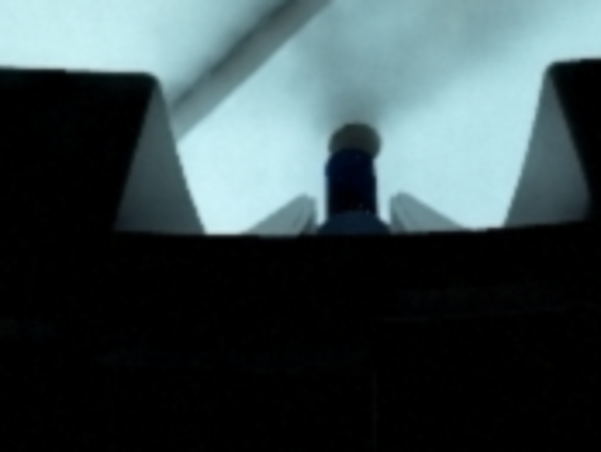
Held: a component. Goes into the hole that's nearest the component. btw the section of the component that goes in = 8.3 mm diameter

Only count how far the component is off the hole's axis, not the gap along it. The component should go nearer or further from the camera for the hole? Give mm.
Nearer, 1 mm.
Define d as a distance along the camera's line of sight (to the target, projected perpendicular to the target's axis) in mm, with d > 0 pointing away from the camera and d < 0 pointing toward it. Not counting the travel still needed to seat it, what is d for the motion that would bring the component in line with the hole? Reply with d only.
-1
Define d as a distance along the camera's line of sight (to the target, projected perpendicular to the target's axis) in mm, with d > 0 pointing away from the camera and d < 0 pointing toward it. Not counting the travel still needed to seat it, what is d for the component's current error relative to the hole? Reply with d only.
1
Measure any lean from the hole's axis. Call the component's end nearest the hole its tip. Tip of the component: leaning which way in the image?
Right
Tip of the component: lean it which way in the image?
Left
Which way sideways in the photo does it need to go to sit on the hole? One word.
right
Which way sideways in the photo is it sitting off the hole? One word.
left
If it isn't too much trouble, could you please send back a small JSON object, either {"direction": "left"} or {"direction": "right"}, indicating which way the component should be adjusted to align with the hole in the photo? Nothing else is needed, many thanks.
{"direction": "right"}
